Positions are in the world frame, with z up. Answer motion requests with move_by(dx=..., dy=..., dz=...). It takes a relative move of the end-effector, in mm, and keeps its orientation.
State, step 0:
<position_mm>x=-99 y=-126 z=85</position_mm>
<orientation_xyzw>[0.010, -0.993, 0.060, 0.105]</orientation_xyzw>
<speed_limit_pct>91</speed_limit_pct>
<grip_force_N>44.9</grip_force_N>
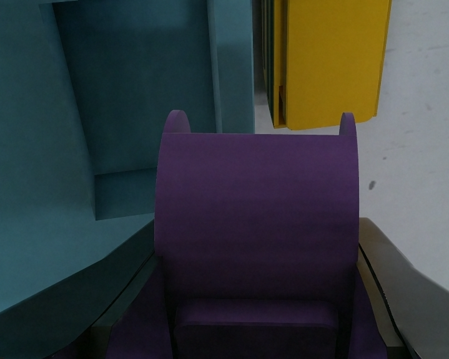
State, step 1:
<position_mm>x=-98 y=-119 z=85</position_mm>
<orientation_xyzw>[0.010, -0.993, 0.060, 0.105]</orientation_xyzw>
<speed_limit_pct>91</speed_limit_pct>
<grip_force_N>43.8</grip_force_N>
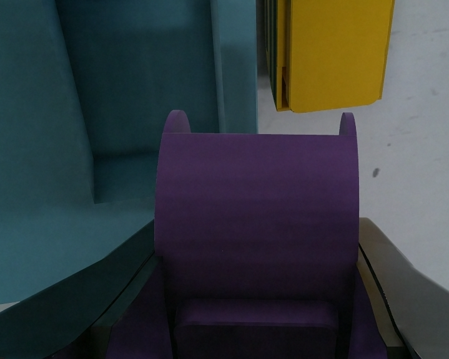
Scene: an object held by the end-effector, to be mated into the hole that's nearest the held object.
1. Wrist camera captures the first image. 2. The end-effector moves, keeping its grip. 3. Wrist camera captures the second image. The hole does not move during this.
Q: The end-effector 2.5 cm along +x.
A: move_by(dx=25, dy=0, dz=0)
